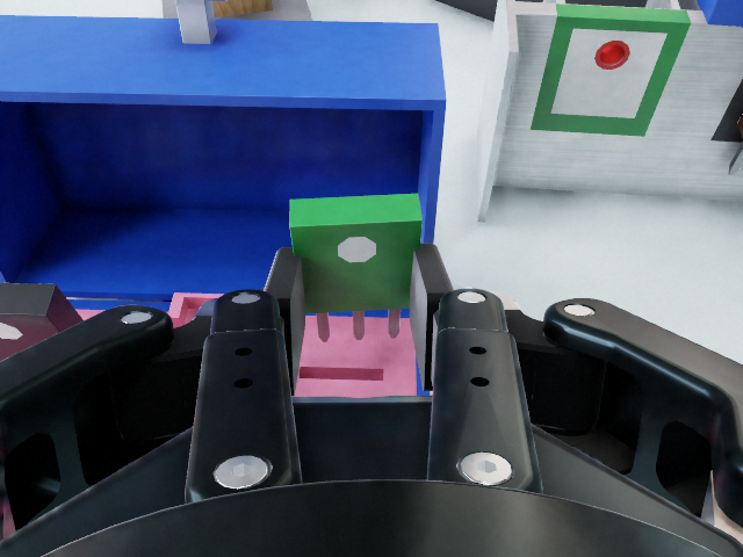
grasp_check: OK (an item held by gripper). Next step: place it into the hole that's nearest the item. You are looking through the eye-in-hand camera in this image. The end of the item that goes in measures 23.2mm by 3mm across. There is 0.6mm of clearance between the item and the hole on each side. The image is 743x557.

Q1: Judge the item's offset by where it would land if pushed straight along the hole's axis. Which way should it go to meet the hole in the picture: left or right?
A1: Left
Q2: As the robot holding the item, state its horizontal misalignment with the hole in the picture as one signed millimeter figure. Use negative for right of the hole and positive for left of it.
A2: -5.6 mm
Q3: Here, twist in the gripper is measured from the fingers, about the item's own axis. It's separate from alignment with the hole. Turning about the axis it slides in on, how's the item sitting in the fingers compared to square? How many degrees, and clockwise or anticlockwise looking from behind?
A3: 3 degrees anticlockwise
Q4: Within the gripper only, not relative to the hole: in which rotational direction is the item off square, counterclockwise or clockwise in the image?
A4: Counterclockwise
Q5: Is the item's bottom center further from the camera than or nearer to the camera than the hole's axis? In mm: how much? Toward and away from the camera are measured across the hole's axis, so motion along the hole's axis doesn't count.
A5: Further, 6.7 mm
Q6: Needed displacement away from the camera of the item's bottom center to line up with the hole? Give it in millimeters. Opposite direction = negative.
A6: -6.7
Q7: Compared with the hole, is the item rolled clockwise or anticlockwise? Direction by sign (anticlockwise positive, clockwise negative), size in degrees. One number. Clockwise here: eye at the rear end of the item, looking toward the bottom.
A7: 6
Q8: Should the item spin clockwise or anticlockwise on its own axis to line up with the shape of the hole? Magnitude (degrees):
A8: Clockwise, 6°
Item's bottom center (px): (359, 338)
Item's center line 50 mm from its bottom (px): (355, 221)
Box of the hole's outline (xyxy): [299, 366, 383, 380]
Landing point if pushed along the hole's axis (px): (359, 353)
